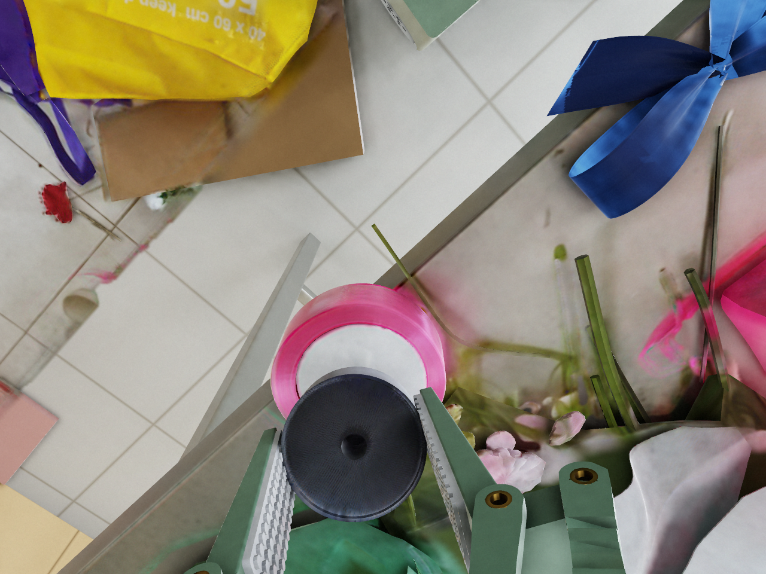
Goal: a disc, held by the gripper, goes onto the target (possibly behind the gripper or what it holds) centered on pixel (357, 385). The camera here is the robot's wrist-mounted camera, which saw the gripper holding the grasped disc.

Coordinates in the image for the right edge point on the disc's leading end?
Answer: (420,436)
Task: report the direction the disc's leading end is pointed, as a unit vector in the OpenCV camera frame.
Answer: [-0.02, 0.05, 1.00]
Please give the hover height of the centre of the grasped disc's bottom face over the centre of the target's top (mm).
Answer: 31.4 mm
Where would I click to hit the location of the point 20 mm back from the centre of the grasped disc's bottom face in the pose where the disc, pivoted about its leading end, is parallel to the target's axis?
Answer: (353,467)
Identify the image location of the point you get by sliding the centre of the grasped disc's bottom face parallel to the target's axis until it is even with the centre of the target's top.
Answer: (359,386)
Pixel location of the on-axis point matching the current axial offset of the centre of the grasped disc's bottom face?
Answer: (353,430)
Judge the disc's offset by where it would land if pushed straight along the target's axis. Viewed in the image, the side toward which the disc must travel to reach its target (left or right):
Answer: Left
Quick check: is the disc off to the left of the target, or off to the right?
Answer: It's off to the right.
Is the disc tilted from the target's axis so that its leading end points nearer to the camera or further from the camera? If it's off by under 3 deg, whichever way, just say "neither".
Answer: further
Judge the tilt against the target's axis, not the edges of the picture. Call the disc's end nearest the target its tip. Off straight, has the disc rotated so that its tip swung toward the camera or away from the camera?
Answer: Away from the camera
